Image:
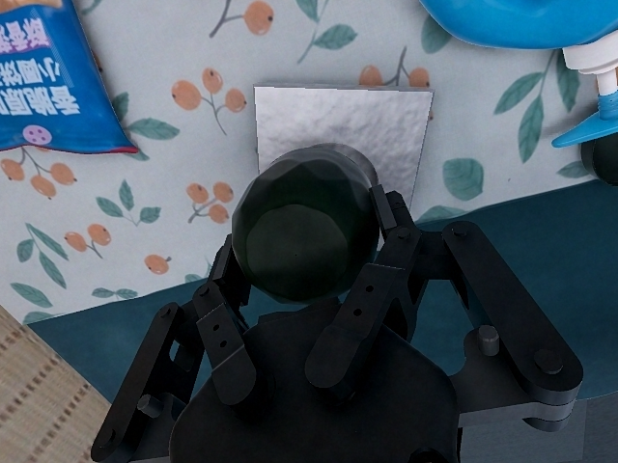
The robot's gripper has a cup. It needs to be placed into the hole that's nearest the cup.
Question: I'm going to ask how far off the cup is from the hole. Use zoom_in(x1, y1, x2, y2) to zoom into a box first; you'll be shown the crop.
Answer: zoom_in(140, 20, 430, 310)
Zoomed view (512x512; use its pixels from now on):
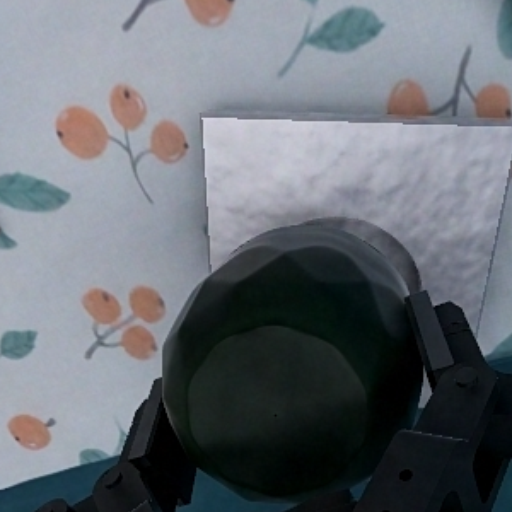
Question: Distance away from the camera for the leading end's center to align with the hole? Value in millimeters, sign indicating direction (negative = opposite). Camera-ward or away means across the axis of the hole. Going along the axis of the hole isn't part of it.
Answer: 11.2
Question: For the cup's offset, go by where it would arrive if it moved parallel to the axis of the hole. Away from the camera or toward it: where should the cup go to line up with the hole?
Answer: Away from it
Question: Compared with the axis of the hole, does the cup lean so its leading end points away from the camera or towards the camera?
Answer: away
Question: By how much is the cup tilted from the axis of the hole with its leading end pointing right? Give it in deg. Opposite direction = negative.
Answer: 4
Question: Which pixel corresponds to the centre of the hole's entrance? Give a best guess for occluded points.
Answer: (334, 304)
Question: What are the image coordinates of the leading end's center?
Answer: (306, 337)
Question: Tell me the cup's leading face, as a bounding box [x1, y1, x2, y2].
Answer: [201, 224, 417, 435]
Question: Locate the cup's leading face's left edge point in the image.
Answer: (199, 333)
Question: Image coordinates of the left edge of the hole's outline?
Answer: (247, 303)
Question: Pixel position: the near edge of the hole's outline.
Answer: (337, 216)
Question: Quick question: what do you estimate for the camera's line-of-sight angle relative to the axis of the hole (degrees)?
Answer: 22
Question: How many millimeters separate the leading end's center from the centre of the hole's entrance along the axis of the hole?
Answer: 58.0 mm
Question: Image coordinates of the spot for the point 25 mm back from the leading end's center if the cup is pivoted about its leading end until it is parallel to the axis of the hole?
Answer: (303, 371)
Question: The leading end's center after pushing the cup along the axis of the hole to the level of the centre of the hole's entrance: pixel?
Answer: (310, 281)
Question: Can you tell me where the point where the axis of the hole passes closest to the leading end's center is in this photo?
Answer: (336, 365)
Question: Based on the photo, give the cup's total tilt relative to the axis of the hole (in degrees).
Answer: 11
